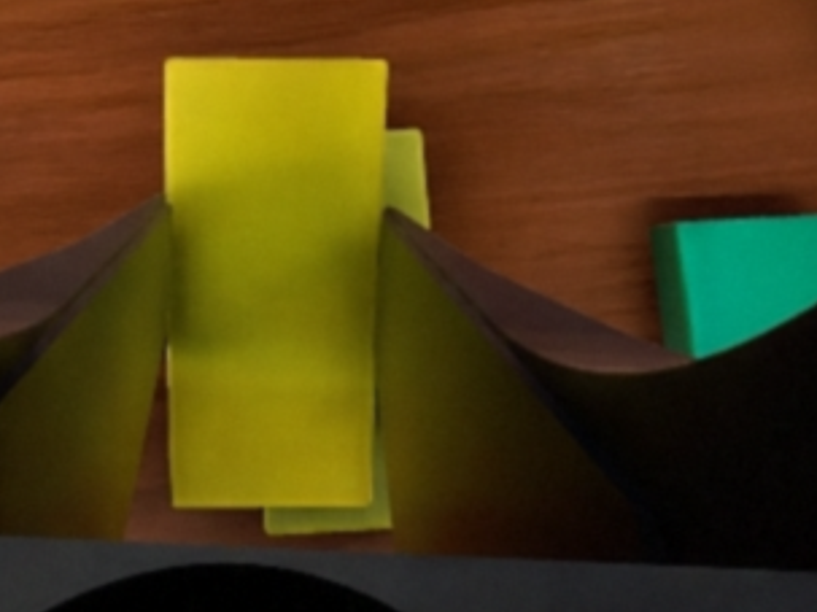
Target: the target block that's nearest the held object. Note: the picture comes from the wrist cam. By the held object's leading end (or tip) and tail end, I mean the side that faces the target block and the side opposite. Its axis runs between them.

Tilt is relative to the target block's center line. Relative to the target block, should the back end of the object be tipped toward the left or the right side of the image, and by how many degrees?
Toward the left side, 4.3 degrees

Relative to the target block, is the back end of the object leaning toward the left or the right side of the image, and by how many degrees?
Toward the right side, 4.3 degrees

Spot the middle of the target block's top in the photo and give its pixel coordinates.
(346, 322)

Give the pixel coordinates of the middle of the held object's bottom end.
(274, 290)

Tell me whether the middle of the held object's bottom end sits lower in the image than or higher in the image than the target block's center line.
Higher

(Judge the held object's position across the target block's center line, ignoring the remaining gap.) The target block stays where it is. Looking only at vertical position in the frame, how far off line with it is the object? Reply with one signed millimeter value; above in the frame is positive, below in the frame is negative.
+5.0 mm

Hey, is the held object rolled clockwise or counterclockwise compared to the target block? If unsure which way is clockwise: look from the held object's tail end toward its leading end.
Clockwise

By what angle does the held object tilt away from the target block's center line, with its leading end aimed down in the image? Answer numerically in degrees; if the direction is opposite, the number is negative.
0.5

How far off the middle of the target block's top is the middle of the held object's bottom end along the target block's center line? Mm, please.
Unclear when looking along the axis: roughly 1 to 18 mm. A look from the side would help.

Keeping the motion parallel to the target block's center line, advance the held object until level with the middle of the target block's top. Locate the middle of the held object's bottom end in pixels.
(277, 289)

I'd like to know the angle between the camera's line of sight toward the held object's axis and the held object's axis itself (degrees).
0.6°

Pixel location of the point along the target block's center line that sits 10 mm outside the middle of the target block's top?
(346, 325)

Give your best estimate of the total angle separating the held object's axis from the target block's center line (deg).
4.3°
